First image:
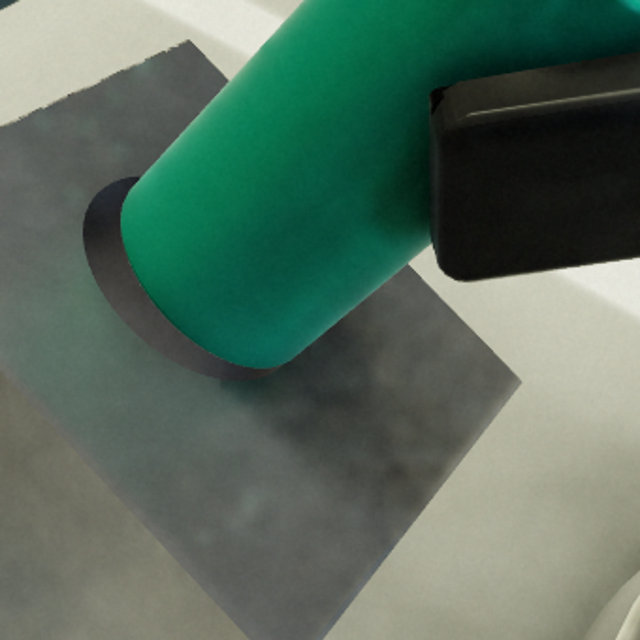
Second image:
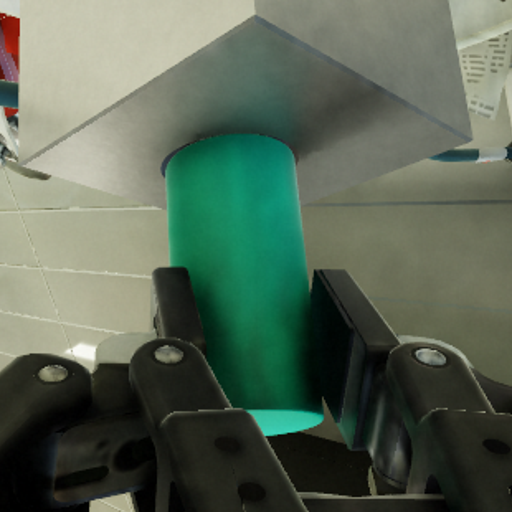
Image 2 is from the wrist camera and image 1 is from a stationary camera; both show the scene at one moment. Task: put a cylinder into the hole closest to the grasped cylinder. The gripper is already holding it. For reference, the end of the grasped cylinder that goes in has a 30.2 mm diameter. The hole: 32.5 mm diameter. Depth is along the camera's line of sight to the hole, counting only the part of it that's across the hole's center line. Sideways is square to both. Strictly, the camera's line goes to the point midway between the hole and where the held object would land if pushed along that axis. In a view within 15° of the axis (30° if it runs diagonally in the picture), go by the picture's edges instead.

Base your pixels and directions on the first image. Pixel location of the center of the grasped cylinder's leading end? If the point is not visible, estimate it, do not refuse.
(213, 271)
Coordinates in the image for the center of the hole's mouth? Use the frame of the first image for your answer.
(194, 274)
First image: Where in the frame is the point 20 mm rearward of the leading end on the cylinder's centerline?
(315, 174)
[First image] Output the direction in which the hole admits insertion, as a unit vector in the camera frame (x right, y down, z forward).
[-0.48, 0.53, 0.70]
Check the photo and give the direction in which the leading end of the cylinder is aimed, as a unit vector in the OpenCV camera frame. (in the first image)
[-0.55, 0.51, 0.67]
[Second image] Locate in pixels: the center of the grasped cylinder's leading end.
(228, 166)
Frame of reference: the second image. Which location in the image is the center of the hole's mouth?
(229, 165)
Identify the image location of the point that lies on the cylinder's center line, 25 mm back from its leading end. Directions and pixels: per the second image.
(237, 263)
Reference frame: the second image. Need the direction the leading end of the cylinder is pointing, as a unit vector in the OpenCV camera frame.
[-0.02, -0.93, 0.37]
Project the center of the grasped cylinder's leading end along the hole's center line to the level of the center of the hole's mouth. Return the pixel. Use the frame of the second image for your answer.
(228, 161)
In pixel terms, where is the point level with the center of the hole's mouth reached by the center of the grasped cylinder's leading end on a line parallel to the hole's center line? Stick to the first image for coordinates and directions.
(208, 277)
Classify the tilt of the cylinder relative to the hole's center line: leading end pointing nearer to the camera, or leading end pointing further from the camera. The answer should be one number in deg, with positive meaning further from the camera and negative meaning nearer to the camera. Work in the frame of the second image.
4.5
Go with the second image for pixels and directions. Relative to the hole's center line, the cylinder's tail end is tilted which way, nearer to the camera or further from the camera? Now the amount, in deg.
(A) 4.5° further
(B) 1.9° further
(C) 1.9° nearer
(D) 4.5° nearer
D
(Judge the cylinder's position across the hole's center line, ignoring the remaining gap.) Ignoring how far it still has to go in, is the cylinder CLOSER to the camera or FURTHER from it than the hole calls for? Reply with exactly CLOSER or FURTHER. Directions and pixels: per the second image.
CLOSER
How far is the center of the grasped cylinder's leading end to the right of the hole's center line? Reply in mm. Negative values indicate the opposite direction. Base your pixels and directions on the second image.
0.0
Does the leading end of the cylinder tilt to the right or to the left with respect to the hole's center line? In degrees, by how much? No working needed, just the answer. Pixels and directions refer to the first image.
3.8° left
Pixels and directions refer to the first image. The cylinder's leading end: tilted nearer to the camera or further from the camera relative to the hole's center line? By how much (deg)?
2.5° nearer
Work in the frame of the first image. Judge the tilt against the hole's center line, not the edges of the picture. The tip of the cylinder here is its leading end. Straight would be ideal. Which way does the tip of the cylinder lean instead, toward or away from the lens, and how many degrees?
Toward the lens, 2.5°
